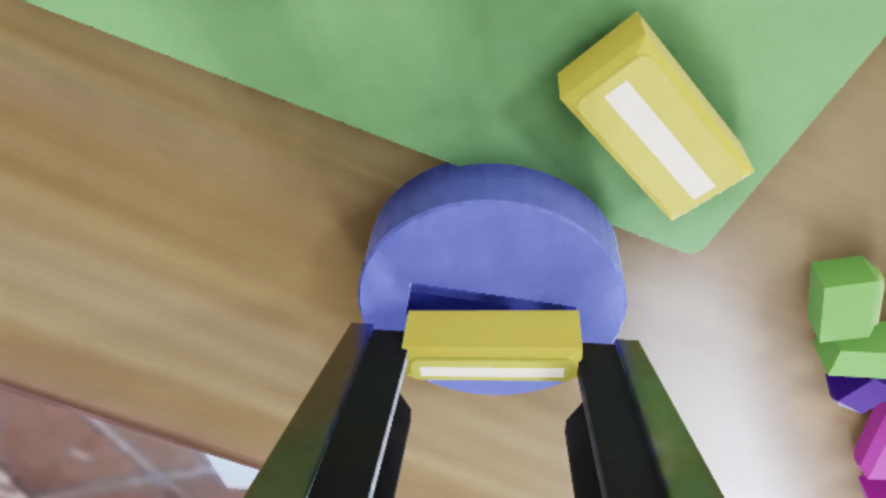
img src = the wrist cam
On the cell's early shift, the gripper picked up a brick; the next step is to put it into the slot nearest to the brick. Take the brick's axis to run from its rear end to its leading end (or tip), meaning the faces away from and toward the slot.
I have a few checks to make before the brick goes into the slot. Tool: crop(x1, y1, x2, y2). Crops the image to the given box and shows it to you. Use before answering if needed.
crop(370, 198, 670, 498)
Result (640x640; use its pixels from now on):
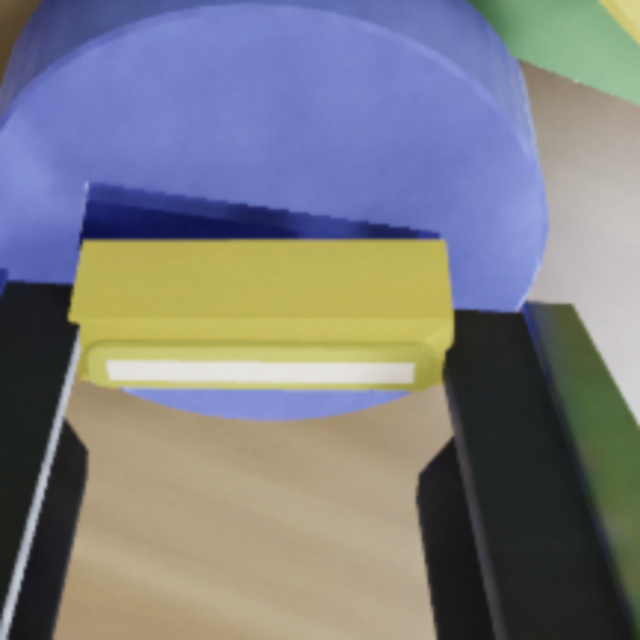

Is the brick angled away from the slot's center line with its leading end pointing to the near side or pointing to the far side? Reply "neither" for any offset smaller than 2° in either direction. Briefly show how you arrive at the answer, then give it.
If it were straight, the brick would be seen about 46° from end-on
It's seen about 45° from end-on
Its rear end leans 46 - 45 = 1° to the near side, so its leading end points to the far side
Answer: neither

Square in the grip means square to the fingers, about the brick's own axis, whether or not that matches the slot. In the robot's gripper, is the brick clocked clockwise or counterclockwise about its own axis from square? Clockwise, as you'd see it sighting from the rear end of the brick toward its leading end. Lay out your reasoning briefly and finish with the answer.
Across its leading end, its midline runs from (87, 272) to (444, 272)
Square in the fingers, that would run from (86, 260) to (442, 283)
So it's rolled about 5° counterclockwise
Answer: Counterclockwise

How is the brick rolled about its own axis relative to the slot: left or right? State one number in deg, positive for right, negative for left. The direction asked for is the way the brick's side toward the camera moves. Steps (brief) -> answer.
Across its leading end, its midline runs from (87, 272) to (444, 272)
Matched to the slot, that would run from (87, 245) to (439, 298)
So it's rolled about 12° left
Answer: -12

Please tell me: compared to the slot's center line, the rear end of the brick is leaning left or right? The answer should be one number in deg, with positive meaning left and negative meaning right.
0

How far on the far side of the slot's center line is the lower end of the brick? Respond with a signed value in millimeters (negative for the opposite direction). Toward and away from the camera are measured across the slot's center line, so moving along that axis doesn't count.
-2.2

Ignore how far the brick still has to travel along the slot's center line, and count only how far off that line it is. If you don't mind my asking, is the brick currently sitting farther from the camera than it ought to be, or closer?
closer

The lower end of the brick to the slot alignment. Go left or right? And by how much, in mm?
0.8 mm left

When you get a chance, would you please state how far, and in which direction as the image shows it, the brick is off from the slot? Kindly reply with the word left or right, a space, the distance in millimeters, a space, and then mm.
right 0.8 mm

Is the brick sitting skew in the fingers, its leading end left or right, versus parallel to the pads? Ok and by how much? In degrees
0°
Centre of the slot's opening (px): (255, 241)
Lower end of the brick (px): (263, 272)
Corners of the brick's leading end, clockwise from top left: (82, 240), (445, 240), (442, 303), (92, 302)
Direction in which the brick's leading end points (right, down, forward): [0.09, -0.62, 0.78]
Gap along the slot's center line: 6.1 mm
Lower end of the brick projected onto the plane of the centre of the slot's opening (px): (265, 225)
